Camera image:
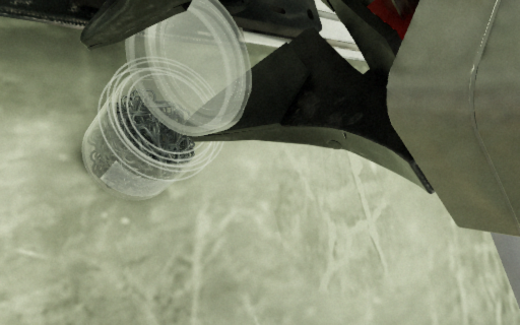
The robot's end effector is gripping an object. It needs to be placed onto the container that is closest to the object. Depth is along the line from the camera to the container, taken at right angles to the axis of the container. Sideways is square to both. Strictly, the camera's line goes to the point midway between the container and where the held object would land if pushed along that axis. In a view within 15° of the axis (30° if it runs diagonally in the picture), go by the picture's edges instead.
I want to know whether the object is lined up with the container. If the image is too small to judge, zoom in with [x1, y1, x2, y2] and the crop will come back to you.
[50, 0, 370, 320]
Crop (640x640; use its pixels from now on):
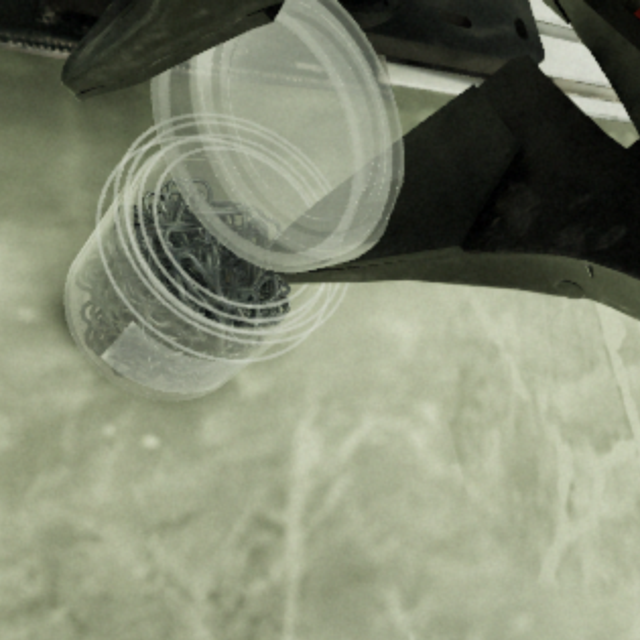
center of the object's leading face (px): [269, 131]
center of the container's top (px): [242, 223]
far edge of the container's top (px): [293, 163]
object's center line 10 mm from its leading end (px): [304, 118]
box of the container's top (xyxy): [139, 130, 334, 320]
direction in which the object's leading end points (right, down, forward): [-0.79, 0.14, 0.60]
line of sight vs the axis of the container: 37.3°
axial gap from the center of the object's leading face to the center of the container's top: 30.8 mm
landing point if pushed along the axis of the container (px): [211, 201]
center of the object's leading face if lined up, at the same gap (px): [303, 157]

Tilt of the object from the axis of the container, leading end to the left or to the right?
left

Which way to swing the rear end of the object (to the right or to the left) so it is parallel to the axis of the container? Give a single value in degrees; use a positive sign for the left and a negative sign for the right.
21.0

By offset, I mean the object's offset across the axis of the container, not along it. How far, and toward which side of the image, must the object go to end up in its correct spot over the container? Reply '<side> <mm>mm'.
right 8.5mm
